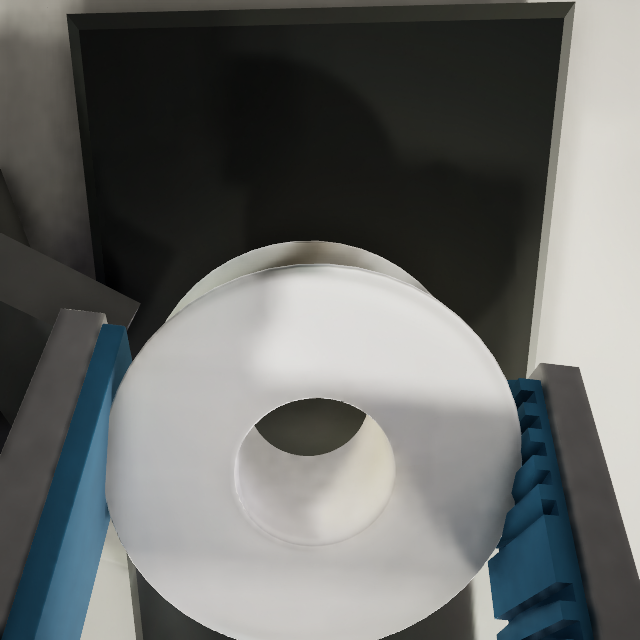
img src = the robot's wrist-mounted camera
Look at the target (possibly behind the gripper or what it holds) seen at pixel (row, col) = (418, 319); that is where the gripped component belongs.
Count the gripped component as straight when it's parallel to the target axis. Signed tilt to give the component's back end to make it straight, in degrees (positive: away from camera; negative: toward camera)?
+8°
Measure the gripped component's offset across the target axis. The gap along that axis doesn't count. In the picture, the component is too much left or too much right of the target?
Too much left
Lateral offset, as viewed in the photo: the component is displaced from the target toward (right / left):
Left
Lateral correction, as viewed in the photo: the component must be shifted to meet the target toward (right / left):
Right
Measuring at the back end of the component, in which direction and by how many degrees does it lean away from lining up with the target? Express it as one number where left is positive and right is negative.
-2°
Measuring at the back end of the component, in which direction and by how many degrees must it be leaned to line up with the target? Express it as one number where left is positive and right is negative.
+2°
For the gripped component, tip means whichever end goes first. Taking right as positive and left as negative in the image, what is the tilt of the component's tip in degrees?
-2°
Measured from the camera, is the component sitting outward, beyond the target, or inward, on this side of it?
Inward
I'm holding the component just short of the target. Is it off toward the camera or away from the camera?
It's off toward the camera.
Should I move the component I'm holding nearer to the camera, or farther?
I should move it farther.
